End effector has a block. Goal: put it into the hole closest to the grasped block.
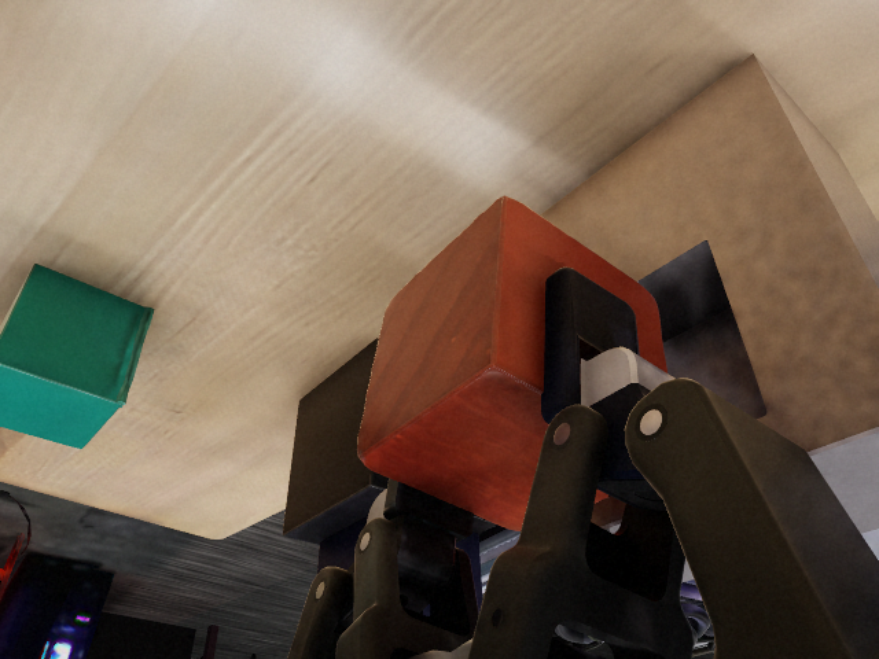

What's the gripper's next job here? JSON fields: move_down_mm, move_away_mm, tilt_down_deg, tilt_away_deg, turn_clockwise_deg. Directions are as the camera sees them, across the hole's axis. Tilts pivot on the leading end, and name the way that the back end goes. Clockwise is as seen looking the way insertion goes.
{"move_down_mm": -17.5, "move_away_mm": -0.7, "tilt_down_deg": 2, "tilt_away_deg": -9, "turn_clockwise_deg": -1}
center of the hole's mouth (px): [642, 366]
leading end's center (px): [589, 415]
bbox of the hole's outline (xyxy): [553, 238, 769, 493]
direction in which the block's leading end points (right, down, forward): [0.80, 0.45, 0.40]
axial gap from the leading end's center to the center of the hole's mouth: 7 mm
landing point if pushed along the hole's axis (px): [607, 424]
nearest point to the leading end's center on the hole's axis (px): [625, 356]
